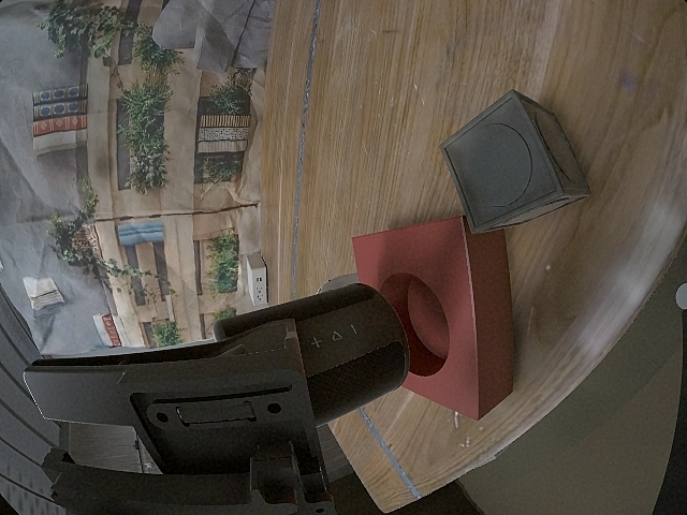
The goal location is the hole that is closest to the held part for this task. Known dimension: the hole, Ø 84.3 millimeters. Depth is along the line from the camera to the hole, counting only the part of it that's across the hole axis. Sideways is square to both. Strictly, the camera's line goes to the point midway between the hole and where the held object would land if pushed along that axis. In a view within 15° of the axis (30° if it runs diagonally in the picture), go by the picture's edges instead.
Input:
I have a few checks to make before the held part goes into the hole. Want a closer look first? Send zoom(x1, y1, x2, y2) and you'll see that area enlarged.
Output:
zoom(260, 190, 470, 400)
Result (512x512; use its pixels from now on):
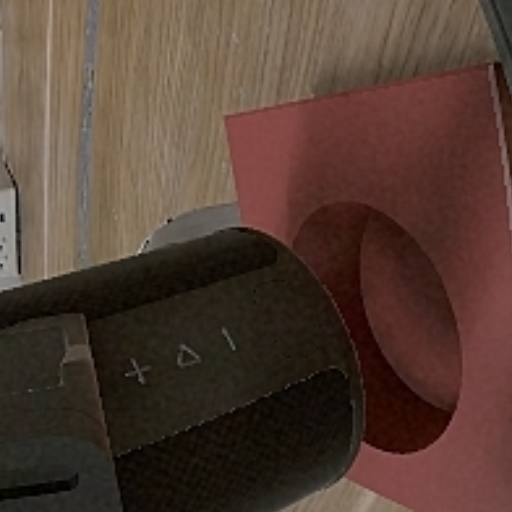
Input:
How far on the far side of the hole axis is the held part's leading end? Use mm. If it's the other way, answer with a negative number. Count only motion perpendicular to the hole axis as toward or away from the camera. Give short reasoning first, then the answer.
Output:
Leading end at x=276, y=358, hole at x=363, y=330
Gap along the axis ≈ 33.6 mm
Pushed straight in, it lands at x=364, y=325
Its miss has a component of 3.0 px nearer to the camera
Scale that way ≈ 1.87 px/mm
Offset = 3.0 / 1.87 = 1.6 mm
So: -1.6
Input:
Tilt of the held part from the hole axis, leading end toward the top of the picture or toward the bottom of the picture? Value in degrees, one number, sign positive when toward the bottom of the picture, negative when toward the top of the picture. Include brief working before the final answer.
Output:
Leading end at x=276, y=358
50 mm back along its center line: x=120, y=417
If it were straight, that would be at x=116, y=411
The difference has a component of 7.4 px toward the bottom of the picture
At about 3.8 px/mm, that's 7.4 / 3.8 = 1.9 mm
Its rear end leans asin(1.9 / 50) = 2° that way, so its leading end points toward the top of the picture
So: -2
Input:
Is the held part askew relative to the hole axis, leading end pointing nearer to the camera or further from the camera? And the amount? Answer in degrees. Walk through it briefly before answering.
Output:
If it were straight, the held part would be seen about 61° from end-on
It's seen about 59° from end-on
Its rear end leans 61 - 59 = 2° nearer to the camera, so its leading end points further from the camera
So: Further, 2°
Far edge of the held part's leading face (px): x=220, y=378
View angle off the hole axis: 54°
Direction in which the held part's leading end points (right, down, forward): [0.85, -0.19, 0.50]
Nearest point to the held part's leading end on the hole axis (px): x=275, y=364
